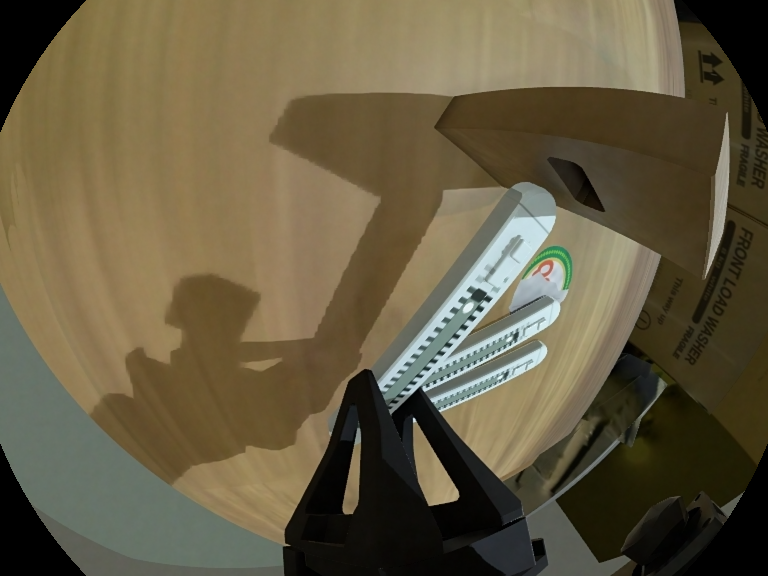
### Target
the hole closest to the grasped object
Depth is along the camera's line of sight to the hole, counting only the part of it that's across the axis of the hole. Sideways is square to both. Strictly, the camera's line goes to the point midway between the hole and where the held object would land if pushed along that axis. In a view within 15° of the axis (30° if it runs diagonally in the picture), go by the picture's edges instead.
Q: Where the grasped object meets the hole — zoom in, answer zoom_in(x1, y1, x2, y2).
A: zoom_in(380, 80, 660, 360)
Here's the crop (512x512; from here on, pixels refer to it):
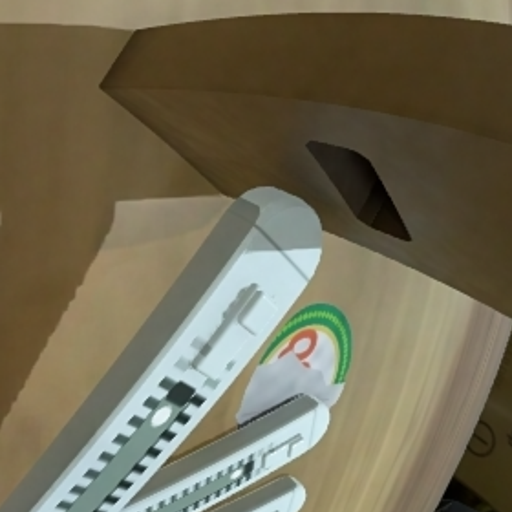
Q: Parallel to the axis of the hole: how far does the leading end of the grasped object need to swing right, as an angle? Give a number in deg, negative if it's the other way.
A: -5
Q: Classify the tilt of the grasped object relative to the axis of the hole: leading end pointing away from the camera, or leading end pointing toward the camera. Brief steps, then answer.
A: Leading end at (300, 202)
50 mm back along its center line: (152, 398)
If it were straight, that would be at (165, 412)
The difference has a component of 2.8 px away from the camera
At about 0.84 px/mm, that's 2.8 / 0.84 = 3.3 mm
Its back end leans asin(3.3 / 50) = 4° that way, so its leading end points toward the camera
Answer: Toward
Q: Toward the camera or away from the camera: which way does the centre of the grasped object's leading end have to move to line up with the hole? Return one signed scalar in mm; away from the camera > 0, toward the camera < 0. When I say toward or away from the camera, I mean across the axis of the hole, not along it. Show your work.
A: Leading end at (300, 202), hole at (362, 193)
Gap along the axis ≈ 2.4 mm
Pushed straight in, it lands at (305, 192)
Its miss has a component of 30.3 px away from the camera
Scale that way ≈ 1.84 px/mm
Offset = 30.3 / 1.84 = 16.5 mm
Answer: -16.5
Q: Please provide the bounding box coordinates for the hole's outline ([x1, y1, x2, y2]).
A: [306, 140, 411, 241]
